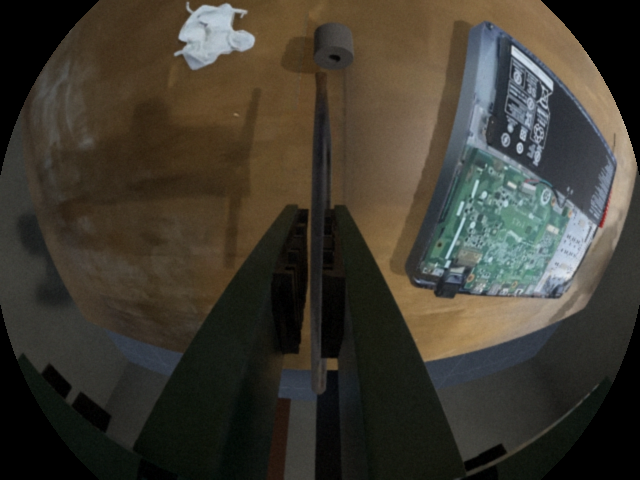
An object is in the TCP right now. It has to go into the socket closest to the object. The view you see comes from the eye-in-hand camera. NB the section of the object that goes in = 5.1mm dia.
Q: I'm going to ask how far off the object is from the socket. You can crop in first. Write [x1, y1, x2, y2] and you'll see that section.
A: [230, 0, 410, 180]
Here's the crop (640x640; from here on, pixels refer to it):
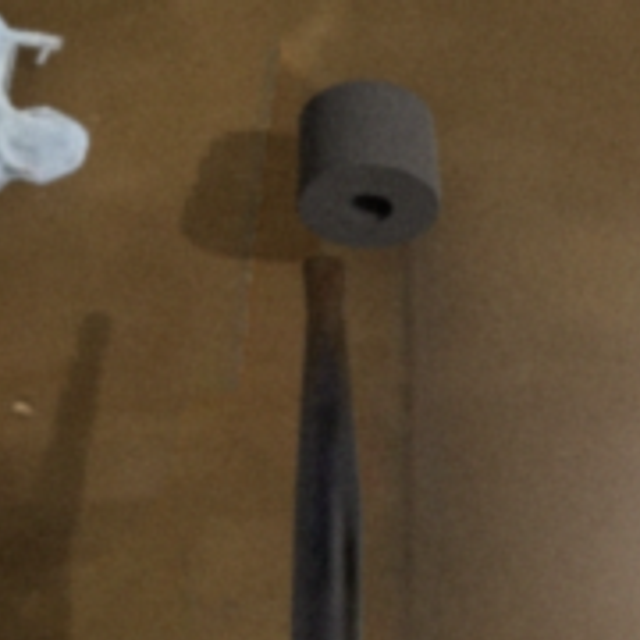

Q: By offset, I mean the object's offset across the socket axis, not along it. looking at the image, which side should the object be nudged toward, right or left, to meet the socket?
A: right

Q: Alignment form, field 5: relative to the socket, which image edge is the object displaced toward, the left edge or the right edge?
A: Left edge

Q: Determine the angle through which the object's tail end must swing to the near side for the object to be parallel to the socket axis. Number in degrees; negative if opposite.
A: 4

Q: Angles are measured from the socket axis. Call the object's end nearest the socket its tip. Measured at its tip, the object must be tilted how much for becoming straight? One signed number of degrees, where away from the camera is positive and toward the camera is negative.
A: +4°

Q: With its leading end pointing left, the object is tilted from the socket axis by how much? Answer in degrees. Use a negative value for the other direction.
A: 0

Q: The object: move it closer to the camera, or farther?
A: Farther

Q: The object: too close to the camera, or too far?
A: Too close
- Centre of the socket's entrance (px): [368, 208]
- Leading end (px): [324, 266]
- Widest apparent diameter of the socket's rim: 48 px
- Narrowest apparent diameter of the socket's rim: 28 px
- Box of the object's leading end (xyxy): [301, 254, 347, 277]
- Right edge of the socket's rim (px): [393, 209]
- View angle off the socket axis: 49°
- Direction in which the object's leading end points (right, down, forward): [0.01, -0.99, -0.16]
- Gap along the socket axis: 25.6 mm
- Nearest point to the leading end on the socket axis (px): [372, 345]
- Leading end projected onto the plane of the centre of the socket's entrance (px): [325, 123]
